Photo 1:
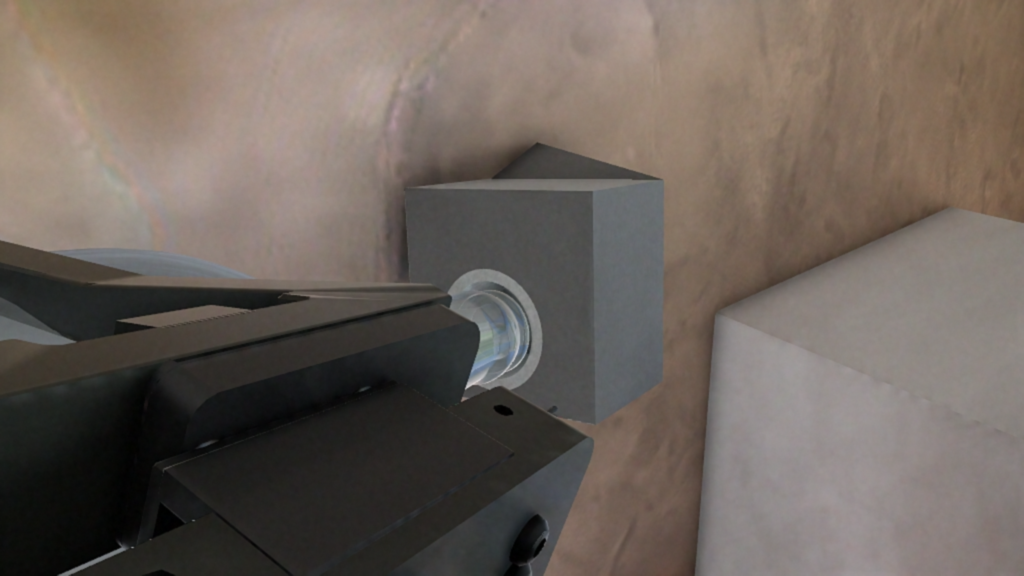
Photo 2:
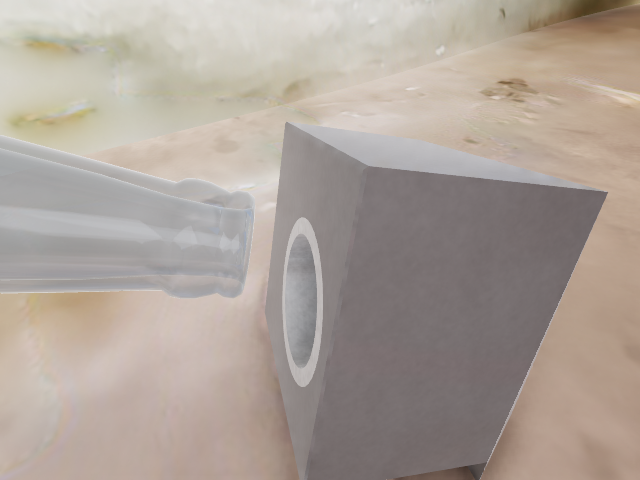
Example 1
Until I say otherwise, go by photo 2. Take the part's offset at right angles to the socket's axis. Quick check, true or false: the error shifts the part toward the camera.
True
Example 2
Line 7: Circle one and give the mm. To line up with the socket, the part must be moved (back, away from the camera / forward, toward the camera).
Back, away from the camera, 2.0 mm
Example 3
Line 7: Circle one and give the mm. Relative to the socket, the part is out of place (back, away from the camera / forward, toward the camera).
Forward, toward the camera, 2.0 mm
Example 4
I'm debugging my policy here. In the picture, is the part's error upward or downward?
Upward
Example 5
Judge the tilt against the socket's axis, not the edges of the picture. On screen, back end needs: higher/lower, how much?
Lower, 5°
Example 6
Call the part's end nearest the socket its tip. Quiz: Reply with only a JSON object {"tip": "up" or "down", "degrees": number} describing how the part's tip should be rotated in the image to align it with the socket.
{"tip": "up", "degrees": 5}
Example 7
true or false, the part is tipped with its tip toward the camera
true
